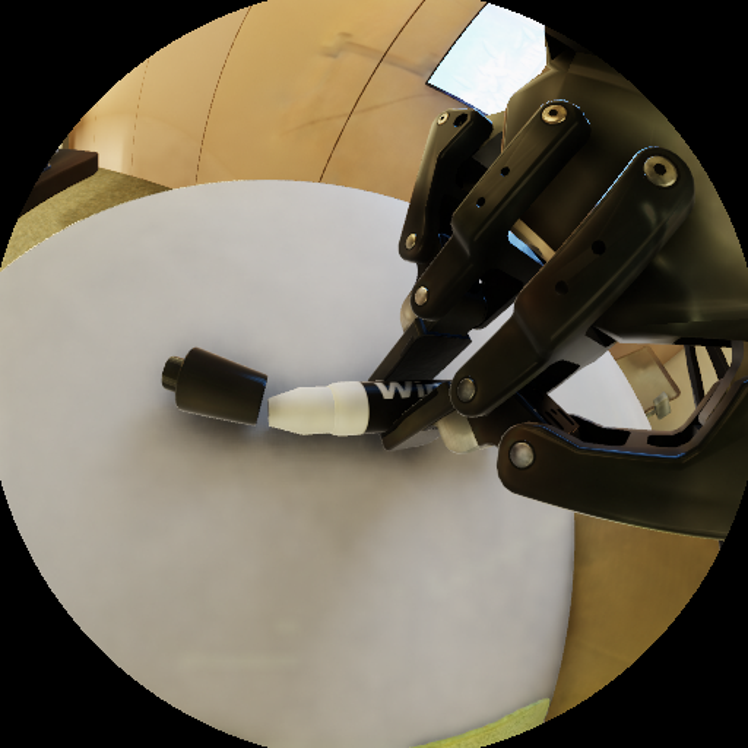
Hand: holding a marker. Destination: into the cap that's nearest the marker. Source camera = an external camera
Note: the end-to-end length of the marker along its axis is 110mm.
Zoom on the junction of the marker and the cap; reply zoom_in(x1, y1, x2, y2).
zoom_in(230, 280, 460, 510)
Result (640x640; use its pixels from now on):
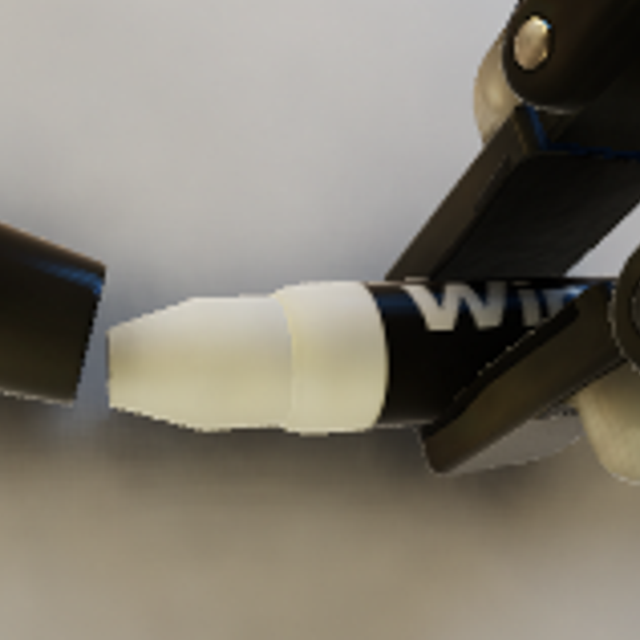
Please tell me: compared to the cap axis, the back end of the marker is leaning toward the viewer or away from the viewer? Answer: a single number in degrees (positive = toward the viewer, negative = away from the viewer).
-3
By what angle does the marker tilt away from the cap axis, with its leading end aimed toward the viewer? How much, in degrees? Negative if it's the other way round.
3
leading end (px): [108, 367]
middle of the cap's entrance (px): [86, 334]
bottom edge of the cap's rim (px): [70, 402]
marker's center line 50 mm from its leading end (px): [508, 346]
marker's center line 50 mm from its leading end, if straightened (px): [510, 457]
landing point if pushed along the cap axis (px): [80, 360]
